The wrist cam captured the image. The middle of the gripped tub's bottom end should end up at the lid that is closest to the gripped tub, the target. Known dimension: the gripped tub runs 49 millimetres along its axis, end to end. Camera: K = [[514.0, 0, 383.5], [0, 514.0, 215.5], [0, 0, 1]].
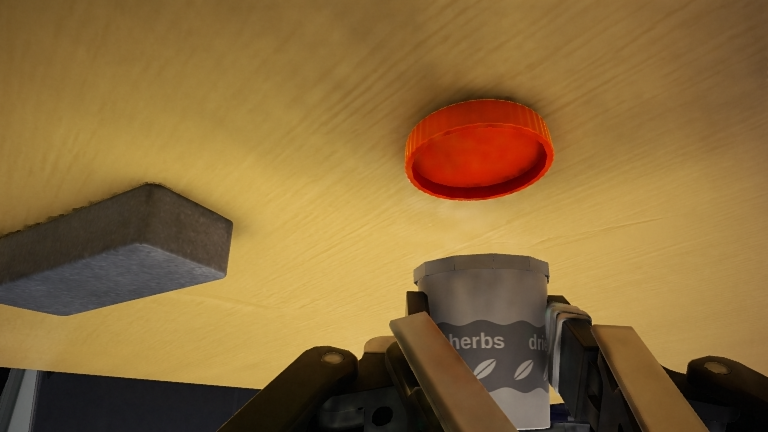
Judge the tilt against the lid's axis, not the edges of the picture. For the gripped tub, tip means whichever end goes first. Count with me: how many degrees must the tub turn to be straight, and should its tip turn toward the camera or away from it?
7 degrees, away from the camera.
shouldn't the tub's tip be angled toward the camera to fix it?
no
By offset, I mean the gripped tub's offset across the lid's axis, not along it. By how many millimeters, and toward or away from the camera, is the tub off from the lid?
11 mm away from the camera.
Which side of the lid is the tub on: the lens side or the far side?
the far side
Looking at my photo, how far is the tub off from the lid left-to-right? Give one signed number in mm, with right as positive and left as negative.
-3 mm
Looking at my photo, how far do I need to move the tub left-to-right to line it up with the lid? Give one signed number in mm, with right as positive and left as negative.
+3 mm
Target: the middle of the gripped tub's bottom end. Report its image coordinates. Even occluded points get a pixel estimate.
(480, 270)
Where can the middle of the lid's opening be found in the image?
(478, 167)
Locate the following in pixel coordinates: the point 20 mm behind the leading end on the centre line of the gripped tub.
(483, 329)
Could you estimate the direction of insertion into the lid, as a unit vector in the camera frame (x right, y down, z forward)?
[0.00, -0.90, 0.44]
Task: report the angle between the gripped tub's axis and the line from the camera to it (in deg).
77
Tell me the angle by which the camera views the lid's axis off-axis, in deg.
59
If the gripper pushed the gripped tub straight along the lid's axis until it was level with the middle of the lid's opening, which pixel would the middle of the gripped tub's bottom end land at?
(472, 182)
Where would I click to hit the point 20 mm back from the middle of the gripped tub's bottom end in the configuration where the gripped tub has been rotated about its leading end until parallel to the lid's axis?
(485, 328)
